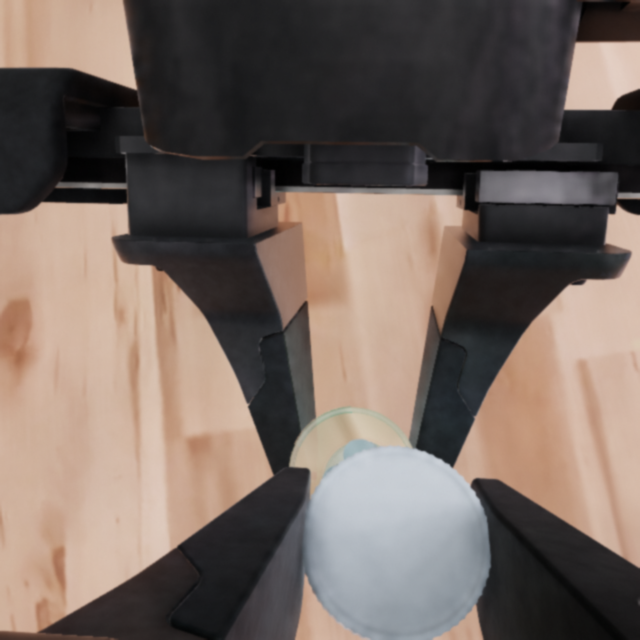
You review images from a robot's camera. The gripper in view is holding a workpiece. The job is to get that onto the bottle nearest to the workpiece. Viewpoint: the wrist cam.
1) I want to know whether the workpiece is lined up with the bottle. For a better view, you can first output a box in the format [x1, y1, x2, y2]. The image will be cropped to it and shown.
[200, 270, 570, 640]
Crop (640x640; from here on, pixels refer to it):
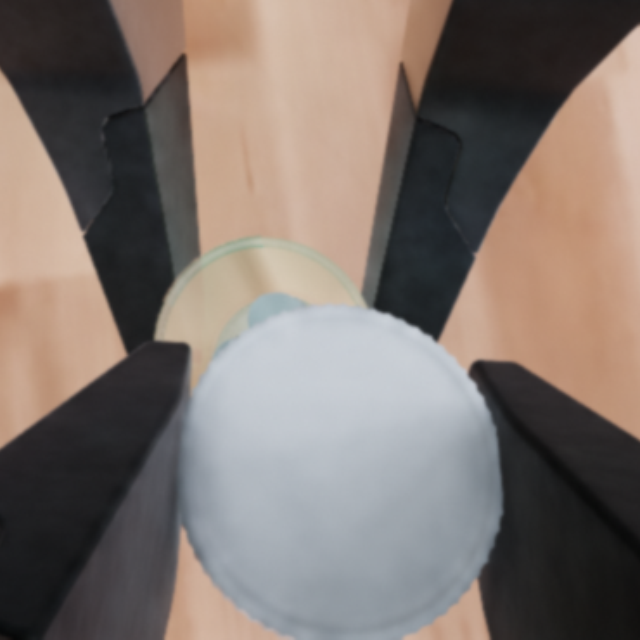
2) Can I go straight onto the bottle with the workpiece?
Not yet. Swing the workpiece's top 4° to the left and 11° toward the bottom of the picture, pivoting on its lower end. Move the workpiece 6.2 mm to the left and 11.2 mm toward the top of the picture. Then push it straight on.
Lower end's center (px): [332, 475]
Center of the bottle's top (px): [263, 348]
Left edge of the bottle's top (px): [151, 349]
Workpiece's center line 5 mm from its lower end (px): [337, 467]
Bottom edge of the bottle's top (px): [265, 467]
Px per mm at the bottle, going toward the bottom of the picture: 10.0
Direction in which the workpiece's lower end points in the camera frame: [0.02, 0.44, 0.90]
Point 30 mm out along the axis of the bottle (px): [250, 330]
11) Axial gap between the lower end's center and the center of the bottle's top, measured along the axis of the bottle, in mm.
Unclear when looking along the axis: about 16 to 29 mm. A look from the side would settle it.
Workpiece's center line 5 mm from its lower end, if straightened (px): [334, 479]
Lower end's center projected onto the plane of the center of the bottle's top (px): [328, 464]
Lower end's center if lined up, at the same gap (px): [256, 339]
